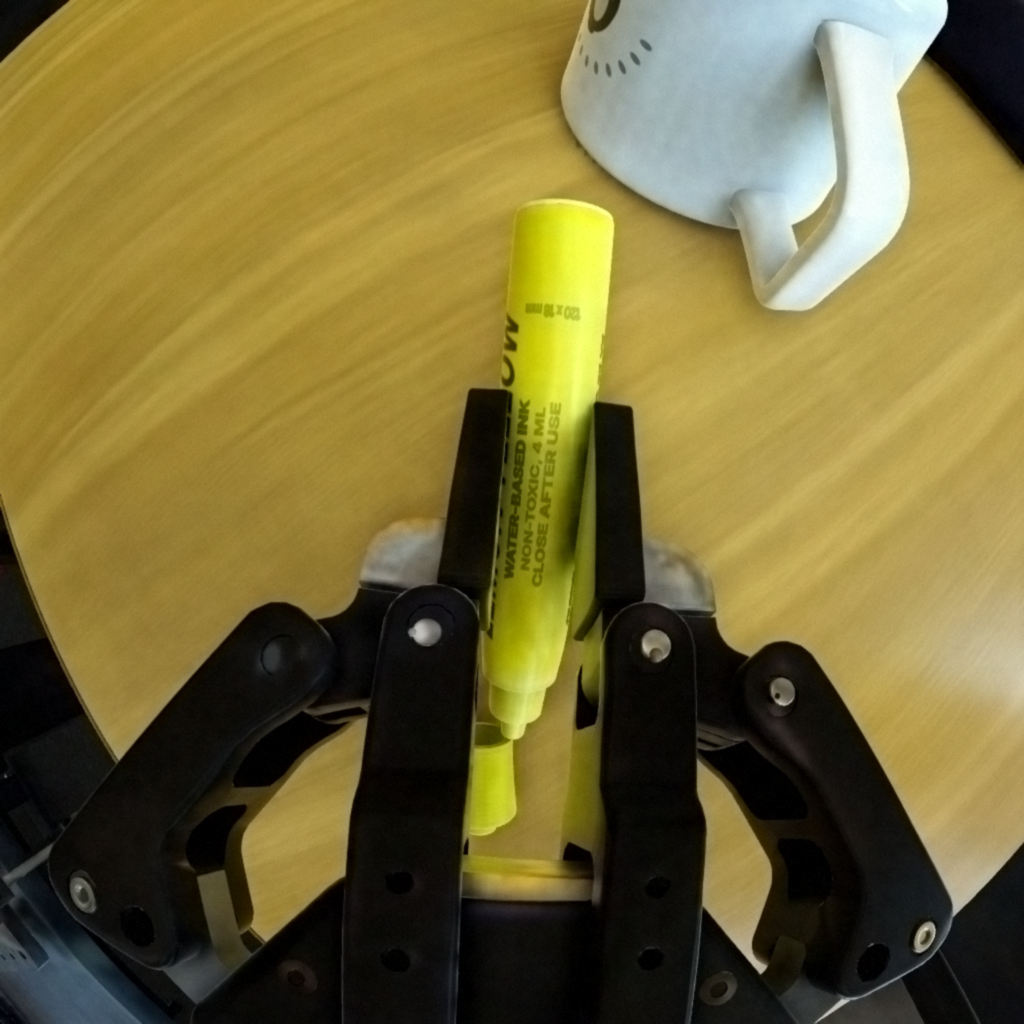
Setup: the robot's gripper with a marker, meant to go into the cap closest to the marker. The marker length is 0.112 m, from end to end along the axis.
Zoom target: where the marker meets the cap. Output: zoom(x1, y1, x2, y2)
zoom(430, 620, 620, 810)
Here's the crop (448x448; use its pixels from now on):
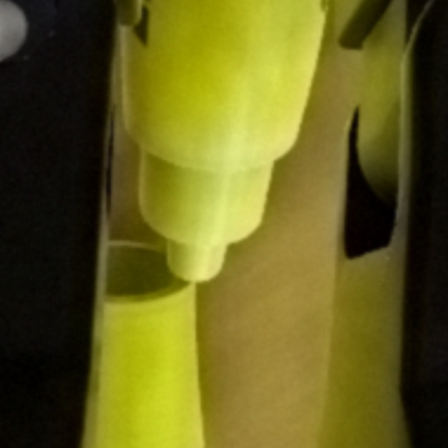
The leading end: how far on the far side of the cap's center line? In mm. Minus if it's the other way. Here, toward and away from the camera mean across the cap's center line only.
-3
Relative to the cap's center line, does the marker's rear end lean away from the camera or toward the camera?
toward
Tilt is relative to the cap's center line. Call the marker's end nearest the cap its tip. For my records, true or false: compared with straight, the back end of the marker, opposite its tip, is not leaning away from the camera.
True
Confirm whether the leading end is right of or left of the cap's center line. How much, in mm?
right, 7 mm
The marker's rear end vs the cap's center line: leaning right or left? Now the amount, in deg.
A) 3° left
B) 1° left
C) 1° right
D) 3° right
D
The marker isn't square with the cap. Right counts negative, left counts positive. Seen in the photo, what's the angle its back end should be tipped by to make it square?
3°
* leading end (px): (192, 280)
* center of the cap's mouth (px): (117, 269)
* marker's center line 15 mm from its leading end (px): (206, 159)
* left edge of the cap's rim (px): (54, 267)
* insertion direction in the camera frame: [-0.03, 1.00, -0.01]
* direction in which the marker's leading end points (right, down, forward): [-0.09, 0.96, 0.26]
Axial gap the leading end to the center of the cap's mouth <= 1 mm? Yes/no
yes
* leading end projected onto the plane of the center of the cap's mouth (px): (192, 285)
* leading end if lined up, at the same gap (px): (118, 264)
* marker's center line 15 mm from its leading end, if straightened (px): (196, 140)
